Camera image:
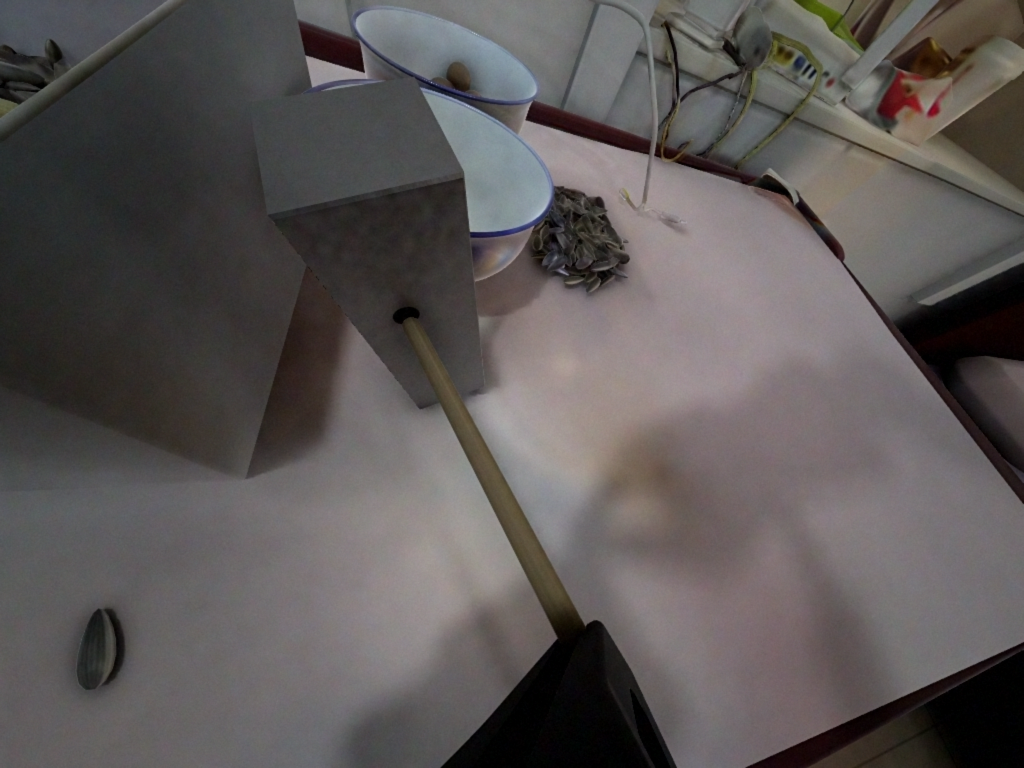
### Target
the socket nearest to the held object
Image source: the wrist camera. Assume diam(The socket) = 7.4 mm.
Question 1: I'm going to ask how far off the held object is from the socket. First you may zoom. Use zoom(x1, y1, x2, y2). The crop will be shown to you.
zoom(360, 290, 480, 410)
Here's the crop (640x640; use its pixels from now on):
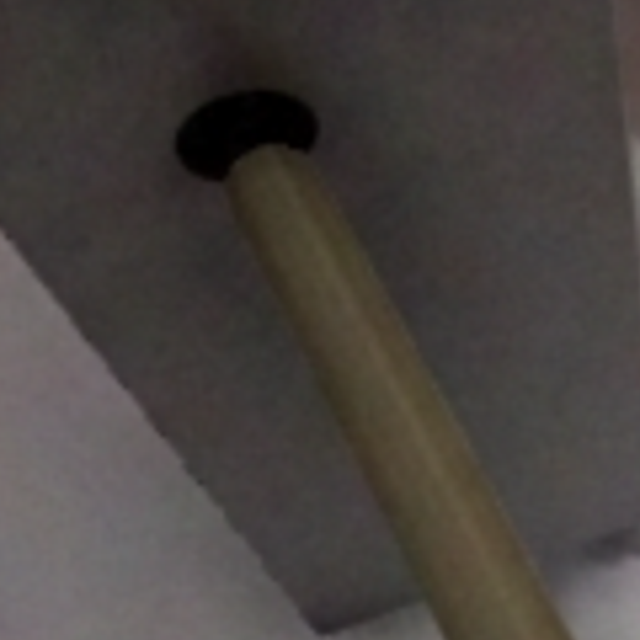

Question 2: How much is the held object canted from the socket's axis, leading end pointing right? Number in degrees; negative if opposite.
-8

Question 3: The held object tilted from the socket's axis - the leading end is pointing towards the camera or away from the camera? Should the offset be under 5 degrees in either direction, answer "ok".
ok

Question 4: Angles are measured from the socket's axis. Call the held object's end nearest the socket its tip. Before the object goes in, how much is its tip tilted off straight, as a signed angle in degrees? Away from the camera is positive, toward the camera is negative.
-3°

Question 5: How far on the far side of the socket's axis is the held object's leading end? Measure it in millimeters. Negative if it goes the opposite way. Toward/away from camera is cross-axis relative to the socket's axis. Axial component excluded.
1

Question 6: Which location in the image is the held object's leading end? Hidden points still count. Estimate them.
[260, 165]

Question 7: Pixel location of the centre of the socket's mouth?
[247, 137]

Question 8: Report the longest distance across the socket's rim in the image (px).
132 px

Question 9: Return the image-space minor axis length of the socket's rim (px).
81 px

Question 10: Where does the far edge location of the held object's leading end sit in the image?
[268, 190]

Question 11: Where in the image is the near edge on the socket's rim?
[234, 97]

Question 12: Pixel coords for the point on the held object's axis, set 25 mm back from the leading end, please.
[445, 517]

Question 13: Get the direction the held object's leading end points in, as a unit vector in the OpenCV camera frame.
[-0.49, -0.83, 0.26]

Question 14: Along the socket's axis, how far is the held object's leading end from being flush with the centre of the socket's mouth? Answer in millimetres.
2 mm

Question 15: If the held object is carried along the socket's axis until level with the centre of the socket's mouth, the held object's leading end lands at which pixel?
[253, 143]

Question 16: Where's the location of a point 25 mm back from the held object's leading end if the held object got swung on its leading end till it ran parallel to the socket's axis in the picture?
[384, 532]
